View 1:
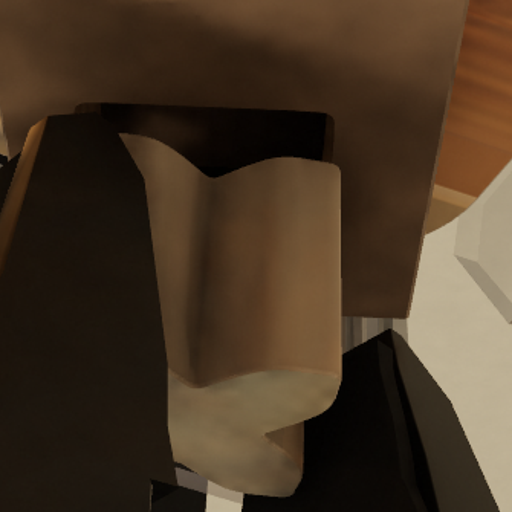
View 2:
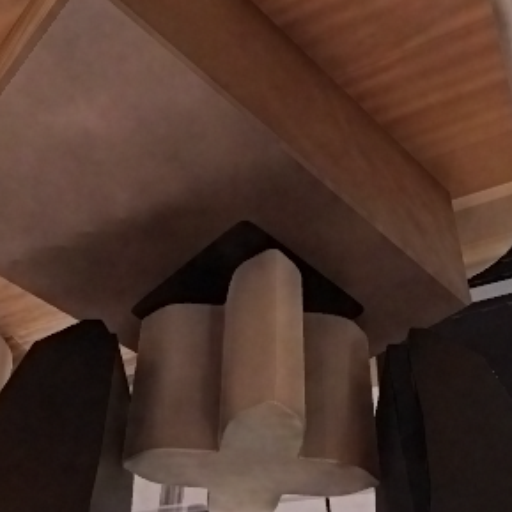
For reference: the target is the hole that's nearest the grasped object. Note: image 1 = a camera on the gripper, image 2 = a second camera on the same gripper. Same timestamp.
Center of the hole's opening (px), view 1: (204, 190)
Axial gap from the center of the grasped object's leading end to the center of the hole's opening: 2 mm
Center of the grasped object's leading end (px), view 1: (202, 219)
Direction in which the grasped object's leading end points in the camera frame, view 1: [0.04, -0.74, 0.67]
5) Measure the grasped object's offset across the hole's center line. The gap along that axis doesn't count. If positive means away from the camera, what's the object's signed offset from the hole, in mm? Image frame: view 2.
+2 mm
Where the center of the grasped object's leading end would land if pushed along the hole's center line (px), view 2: (255, 318)
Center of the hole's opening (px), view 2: (245, 310)
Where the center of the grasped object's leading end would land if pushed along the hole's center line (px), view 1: (203, 203)
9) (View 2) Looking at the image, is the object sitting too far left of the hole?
No
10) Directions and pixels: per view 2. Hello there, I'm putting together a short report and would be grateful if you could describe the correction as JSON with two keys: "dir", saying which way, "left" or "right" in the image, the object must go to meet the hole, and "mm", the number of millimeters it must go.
{"dir": "left", "mm": 1}
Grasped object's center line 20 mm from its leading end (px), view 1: (187, 384)
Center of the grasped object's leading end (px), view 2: (254, 328)
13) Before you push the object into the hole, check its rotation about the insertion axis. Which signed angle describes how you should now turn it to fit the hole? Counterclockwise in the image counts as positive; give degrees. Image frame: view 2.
+8°
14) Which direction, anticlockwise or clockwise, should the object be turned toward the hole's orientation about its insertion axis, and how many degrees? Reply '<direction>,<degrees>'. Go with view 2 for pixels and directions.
anticlockwise,8
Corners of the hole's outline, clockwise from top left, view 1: (71, 101), (336, 112), (321, 268), (90, 258)
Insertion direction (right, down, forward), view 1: [0.04, -0.73, 0.69]
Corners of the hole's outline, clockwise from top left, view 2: (126, 311), (244, 215), (369, 310), (246, 383)
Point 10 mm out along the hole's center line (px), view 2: (242, 363)
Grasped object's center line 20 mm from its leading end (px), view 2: (252, 445)
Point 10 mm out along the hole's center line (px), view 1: (198, 266)
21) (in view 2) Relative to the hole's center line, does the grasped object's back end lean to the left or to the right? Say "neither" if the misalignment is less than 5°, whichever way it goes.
neither
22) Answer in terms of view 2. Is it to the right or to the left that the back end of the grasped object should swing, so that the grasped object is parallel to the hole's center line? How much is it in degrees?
Left, 1°
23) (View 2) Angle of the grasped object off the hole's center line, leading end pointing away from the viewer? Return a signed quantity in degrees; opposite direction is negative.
-1
